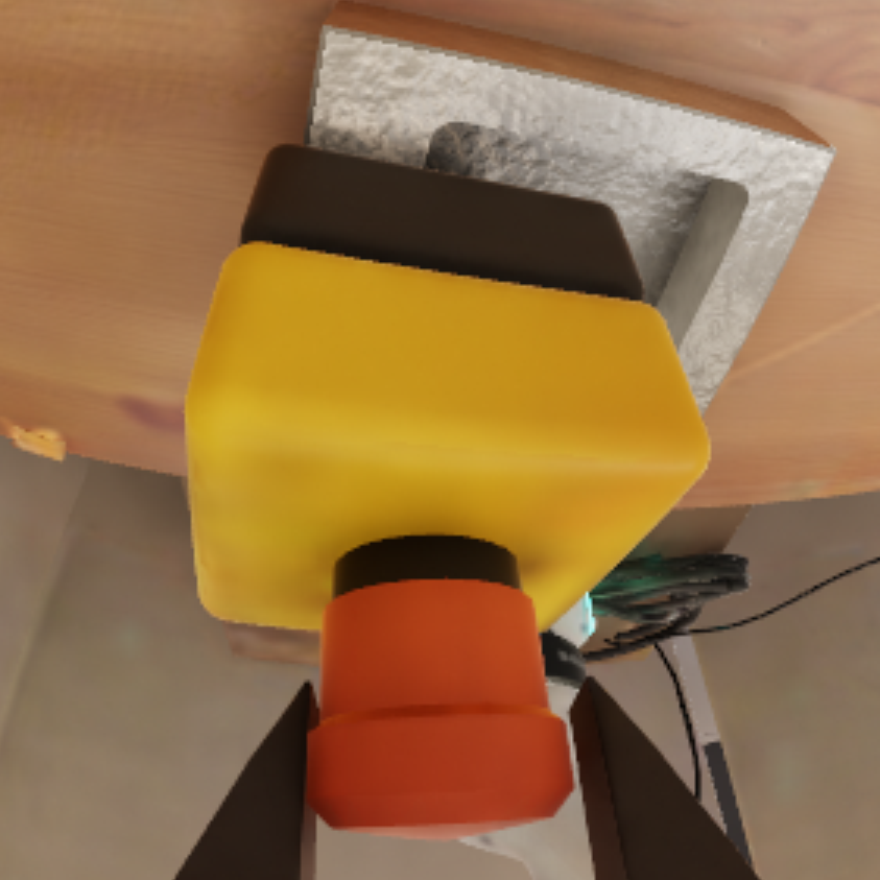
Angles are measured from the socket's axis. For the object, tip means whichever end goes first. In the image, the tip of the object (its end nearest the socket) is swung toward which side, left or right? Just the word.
right
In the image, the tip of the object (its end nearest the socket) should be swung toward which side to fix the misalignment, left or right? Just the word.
left
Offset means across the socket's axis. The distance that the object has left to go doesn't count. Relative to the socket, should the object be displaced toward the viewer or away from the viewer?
Away from the viewer
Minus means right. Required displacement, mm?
-33 mm
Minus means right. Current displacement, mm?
33 mm
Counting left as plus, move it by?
-33 mm
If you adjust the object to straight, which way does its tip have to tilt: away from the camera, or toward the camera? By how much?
Away from the camera, 8 degrees
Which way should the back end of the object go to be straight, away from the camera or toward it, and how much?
Toward the camera, 8 degrees.
